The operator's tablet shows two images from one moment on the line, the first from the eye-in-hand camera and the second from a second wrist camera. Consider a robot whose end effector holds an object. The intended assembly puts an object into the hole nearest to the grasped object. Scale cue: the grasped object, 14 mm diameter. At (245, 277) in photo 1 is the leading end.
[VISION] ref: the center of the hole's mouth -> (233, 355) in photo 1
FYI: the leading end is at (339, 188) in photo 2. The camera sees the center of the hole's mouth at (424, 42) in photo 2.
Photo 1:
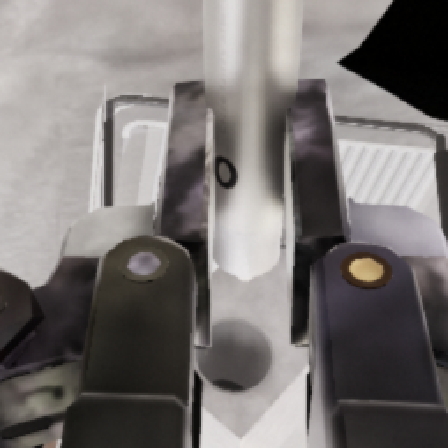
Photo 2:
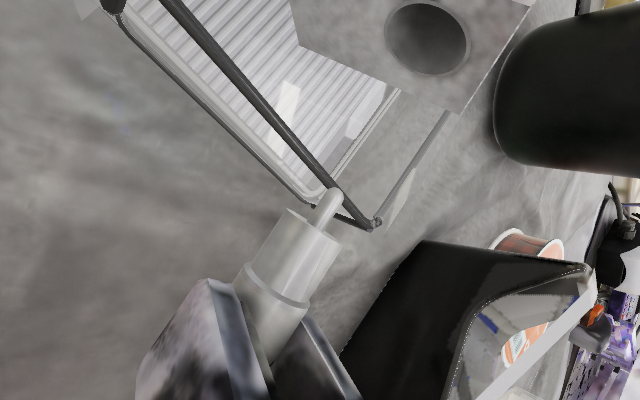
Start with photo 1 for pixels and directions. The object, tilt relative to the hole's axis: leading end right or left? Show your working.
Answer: Leading end at (245, 277)
50 mm back along its center line: (251, 72)
If it were straight, that would be at (276, 102)
The difference has a component of 30.8 px left
At about 6.93 px/mm, that's 30.8 / 6.93 = 4.4 mm
Its back end leans asin(4.4 / 50) = 5° that way, so its leading end points right
So: right
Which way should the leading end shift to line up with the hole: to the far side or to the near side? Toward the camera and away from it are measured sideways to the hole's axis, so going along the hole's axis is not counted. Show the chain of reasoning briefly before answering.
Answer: Photo 1: leading end at (245, 277), hole at (233, 355)
Photo 2: leading end at (339, 188), hole at (424, 42)
Let g be the gap along the axis, d the offset away from photo 1's camera, and s the offset to the right in photo 1
s ≈ -0.5 mm
In photo 1 it looks 14.6 mm out along the axis: 0.43 g + 0.9 d = 14.6
In photo 2 it looks 25.9 mm out along the axis: 0.74 g + 0.45 d - 0.5 s = 25.9
Solving: g = 35.0 mm, d = -0.5 mm
So: far side
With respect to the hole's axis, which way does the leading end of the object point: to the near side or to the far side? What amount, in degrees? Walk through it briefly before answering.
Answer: Leading end at (245, 277)
50 mm back along its center line: (251, 72)
If it were straight, that would be at (276, 102)
The difference has a component of 27.8 px to the far side
At about 5.14 px/mm, that's 27.8 / 5.14 = 5.4 mm
Its back end leans asin(5.4 / 50) = 6° that way, so its leading end points to the near side
So: near side, 6°
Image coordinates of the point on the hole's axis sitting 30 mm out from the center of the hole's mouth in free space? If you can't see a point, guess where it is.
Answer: (245, 288)
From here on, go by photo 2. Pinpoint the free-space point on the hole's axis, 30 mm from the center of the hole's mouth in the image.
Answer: (349, 163)
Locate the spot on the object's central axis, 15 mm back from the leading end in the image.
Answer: (294, 258)
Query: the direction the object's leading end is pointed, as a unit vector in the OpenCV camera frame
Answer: [0.54, -0.84, 0.03]
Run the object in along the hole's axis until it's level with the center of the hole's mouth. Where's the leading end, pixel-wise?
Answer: (427, 44)
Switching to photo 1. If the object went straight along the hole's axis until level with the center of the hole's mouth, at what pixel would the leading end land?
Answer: (230, 357)
